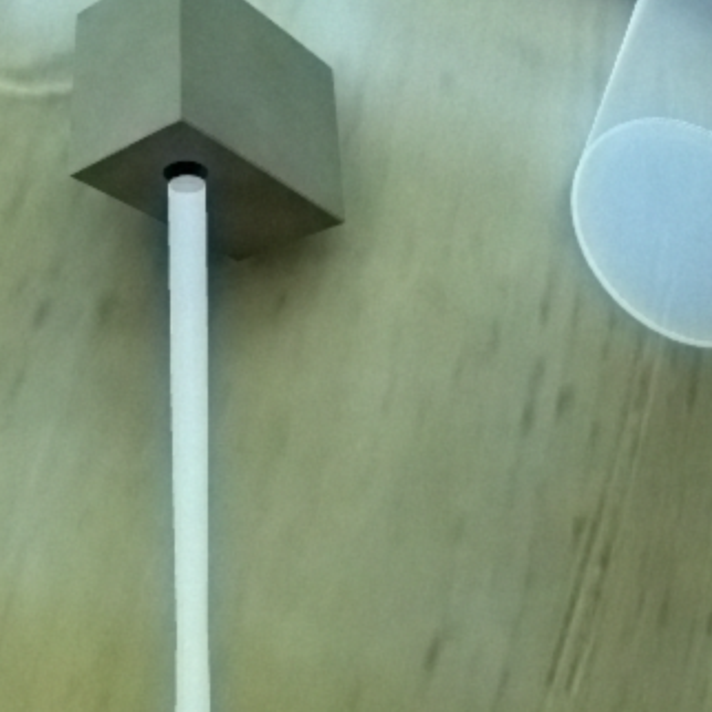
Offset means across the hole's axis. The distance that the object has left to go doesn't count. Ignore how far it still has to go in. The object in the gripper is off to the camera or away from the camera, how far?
Away from the camera, 3.2 mm.
